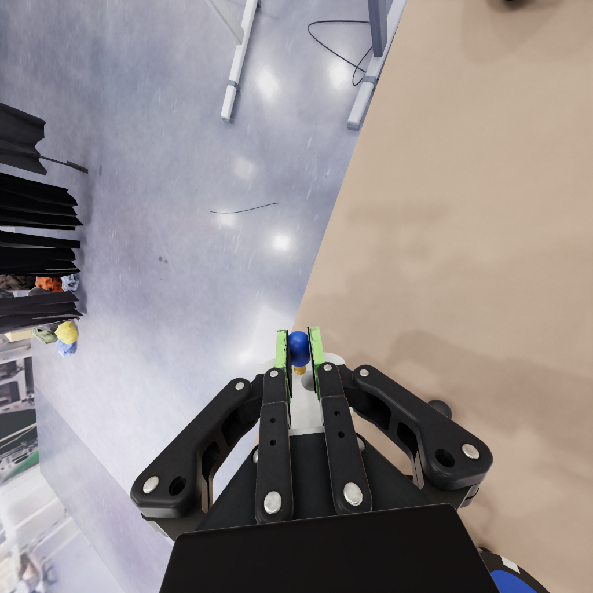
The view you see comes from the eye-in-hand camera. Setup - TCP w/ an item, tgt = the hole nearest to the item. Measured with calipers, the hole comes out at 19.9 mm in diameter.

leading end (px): (300, 370)
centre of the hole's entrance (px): (312, 380)
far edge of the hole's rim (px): (312, 370)
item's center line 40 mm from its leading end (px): (297, 338)
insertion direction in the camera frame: [0.04, 0.79, 0.62]
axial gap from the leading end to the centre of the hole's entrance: 12.9 mm
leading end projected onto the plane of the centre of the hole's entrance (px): (300, 379)
